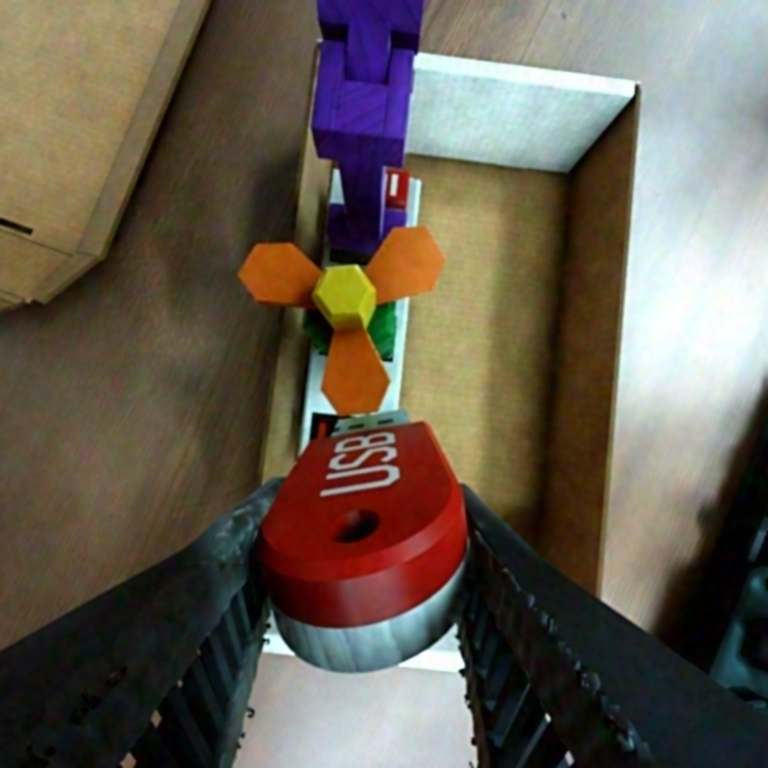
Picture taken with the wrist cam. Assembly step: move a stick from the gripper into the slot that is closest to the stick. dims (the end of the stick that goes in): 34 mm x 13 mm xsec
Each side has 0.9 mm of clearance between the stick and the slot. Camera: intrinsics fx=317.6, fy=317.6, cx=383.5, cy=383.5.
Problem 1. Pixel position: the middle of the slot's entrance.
(347, 435)

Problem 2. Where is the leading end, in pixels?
(374, 425)

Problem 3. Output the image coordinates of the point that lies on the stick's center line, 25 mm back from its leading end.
(373, 443)

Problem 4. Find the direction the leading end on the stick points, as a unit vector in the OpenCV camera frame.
[-0.01, -0.17, 0.98]

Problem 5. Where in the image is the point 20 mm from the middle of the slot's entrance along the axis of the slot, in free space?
(343, 439)

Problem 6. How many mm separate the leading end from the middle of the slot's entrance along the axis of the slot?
Hard to tell from nearly end-on: roughly 12 to 32 mm. A side view would settle it.

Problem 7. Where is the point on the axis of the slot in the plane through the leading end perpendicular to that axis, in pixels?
(342, 440)

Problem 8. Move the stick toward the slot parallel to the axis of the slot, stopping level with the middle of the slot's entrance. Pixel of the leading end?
(374, 422)

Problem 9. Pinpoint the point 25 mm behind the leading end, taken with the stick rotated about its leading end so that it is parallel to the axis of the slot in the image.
(373, 430)

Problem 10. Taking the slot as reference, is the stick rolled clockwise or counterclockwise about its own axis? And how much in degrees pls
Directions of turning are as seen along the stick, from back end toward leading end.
16° counterclockwise

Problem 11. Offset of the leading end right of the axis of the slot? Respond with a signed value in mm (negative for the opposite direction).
+15.5

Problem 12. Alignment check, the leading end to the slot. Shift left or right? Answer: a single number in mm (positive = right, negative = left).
-15.5

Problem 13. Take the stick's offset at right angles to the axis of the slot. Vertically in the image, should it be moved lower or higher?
Lower

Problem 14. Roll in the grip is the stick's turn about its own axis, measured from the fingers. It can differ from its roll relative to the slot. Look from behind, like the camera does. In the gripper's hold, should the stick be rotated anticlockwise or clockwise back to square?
It should be rotated clockwise by 12 degrees.

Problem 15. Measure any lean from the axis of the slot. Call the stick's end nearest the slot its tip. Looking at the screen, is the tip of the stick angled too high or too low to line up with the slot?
Too high
